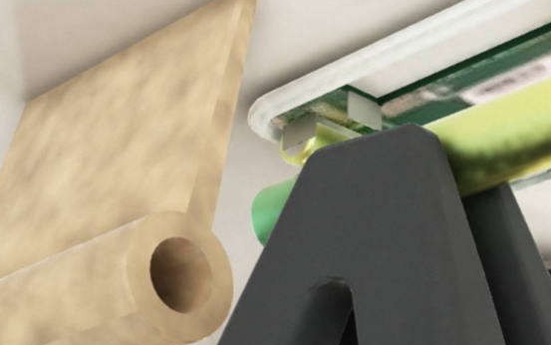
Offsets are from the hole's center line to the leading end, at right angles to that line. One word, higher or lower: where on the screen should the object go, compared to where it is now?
lower
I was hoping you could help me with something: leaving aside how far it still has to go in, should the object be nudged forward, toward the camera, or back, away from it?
back
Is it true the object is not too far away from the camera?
Yes
